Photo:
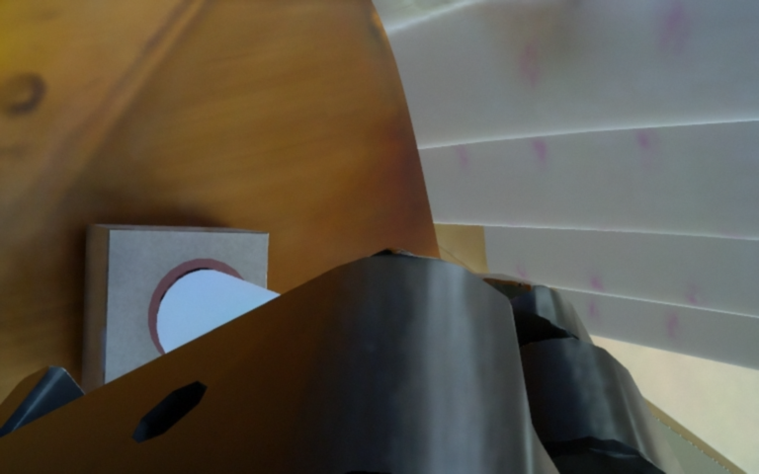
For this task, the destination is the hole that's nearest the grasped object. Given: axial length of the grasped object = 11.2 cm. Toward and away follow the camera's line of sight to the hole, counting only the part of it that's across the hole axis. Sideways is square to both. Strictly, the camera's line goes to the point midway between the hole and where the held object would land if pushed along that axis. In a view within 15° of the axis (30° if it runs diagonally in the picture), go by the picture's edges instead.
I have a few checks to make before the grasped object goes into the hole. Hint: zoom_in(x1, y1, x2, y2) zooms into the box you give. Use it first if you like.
zoom_in(40, 170, 300, 430)
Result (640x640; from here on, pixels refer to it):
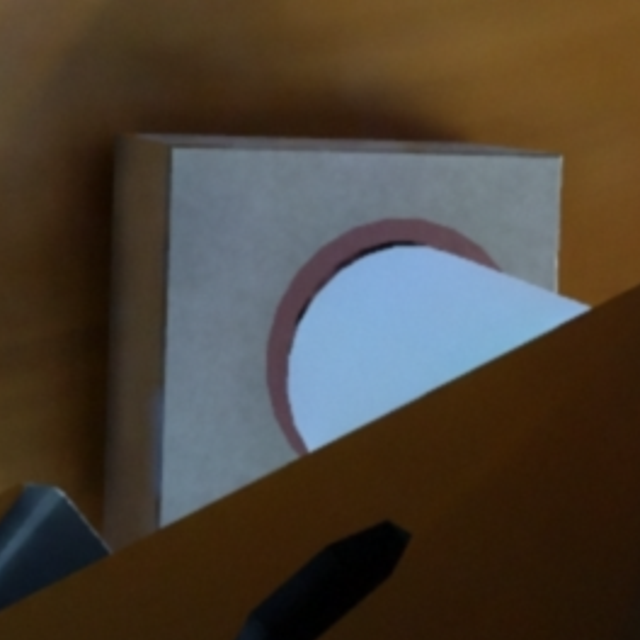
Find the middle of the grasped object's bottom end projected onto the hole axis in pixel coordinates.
(476, 393)
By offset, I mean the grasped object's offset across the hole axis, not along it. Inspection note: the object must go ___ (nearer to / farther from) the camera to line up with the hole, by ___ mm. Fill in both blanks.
Farther from, 8 mm
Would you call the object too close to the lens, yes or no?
Yes
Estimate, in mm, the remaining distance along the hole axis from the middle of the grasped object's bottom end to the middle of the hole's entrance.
28 mm
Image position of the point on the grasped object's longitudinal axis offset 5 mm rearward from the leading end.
(417, 378)
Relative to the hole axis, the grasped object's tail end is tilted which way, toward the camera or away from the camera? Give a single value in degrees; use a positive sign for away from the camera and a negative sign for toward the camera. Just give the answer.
1
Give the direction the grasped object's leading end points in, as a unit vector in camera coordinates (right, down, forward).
[-0.47, -0.08, 0.88]
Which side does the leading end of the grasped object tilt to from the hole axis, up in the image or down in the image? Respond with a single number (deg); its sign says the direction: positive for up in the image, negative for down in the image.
2
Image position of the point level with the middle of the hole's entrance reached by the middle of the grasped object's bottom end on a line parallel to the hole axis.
(331, 335)
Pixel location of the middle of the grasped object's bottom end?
(402, 369)
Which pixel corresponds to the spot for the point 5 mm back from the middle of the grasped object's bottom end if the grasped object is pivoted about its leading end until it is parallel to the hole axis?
(417, 376)
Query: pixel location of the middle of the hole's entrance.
(399, 357)
